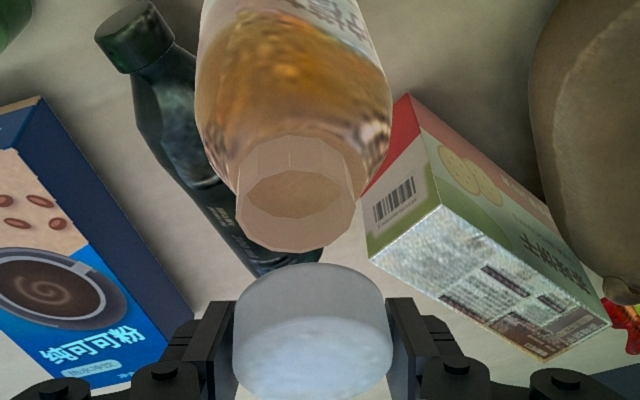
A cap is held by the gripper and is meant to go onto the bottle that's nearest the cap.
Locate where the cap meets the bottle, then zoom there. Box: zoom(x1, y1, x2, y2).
zoom(110, 30, 480, 400)
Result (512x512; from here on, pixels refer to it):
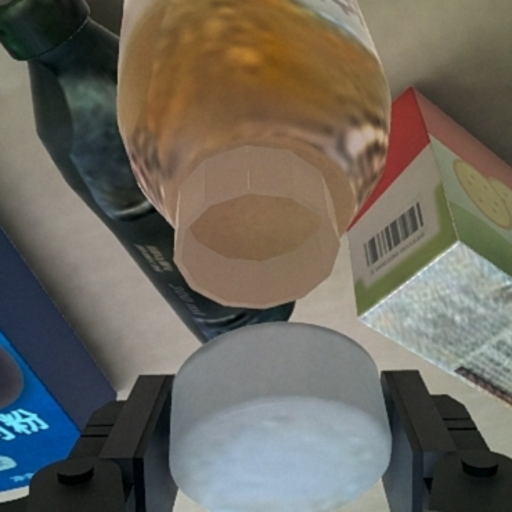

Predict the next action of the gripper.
Shift the cap 2 mm to the left and 13 mm toward the viewer. Then push it straight on.

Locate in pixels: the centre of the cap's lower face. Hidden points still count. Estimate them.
(275, 389)

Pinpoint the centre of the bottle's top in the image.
(257, 253)

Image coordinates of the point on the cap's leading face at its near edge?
(272, 319)

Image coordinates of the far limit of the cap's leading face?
(278, 447)

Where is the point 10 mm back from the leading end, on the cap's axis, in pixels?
(279, 434)

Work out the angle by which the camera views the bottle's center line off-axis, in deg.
43

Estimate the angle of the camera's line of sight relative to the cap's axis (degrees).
53

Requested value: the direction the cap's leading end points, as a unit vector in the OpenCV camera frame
[-0.08, -0.67, 0.74]

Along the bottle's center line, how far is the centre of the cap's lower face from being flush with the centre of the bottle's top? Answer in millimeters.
24 mm

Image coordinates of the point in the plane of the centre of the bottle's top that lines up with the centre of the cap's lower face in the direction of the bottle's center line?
(270, 296)

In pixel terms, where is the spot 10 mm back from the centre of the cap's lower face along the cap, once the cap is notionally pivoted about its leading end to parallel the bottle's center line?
(278, 434)
